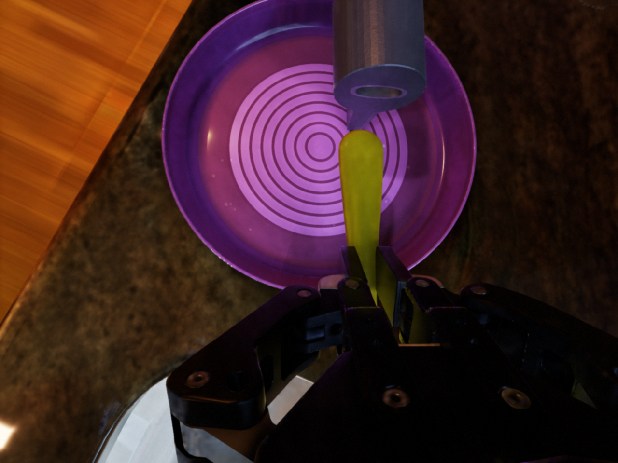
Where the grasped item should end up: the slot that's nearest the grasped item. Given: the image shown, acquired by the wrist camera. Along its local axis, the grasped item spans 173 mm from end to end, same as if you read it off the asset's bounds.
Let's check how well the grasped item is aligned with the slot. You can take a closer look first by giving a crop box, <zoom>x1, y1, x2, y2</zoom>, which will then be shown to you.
<zoom>210, 50, 490, 330</zoom>
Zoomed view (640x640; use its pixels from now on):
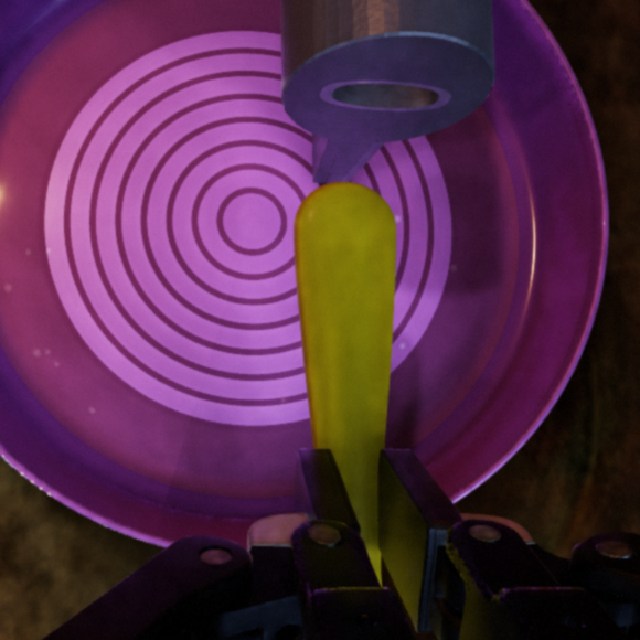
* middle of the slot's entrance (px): [385, 96]
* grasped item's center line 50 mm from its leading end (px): [346, 407]
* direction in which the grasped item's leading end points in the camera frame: [-0.01, -1.00, 0.02]
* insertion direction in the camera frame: [0.00, -0.99, 0.12]
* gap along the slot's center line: 19.5 mm
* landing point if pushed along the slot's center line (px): [342, 99]
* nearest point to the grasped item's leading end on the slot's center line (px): [387, 179]
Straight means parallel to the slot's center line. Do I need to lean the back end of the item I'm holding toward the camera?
Yes.
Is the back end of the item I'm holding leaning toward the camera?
No.
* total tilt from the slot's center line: 6°
